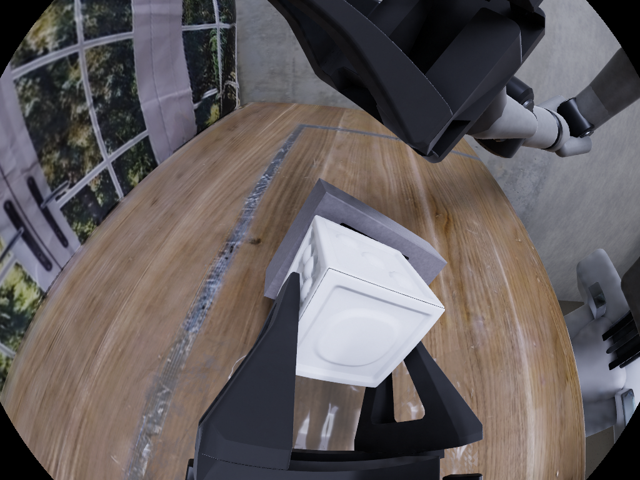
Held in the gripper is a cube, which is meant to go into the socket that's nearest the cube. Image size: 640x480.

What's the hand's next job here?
Tilt the cube's back end 6° away from the camera, pivoting on its leading end. Roll it 5° clockwise, as seen from its back end. Shift the cube 8.3 mm right and 13.1 mm away from the camera. Then slide it straight in.

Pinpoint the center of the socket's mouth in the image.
[353, 275]

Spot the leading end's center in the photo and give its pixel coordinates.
[338, 274]

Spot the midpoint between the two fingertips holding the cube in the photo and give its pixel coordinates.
[344, 295]

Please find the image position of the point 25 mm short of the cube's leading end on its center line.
[346, 301]

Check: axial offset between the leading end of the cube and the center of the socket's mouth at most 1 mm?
no

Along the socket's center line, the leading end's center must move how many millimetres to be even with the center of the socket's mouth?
9.8 mm

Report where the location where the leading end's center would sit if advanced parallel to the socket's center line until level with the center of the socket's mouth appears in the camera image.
[334, 264]

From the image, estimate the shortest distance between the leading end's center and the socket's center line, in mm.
15.5

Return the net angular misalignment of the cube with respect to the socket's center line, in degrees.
6
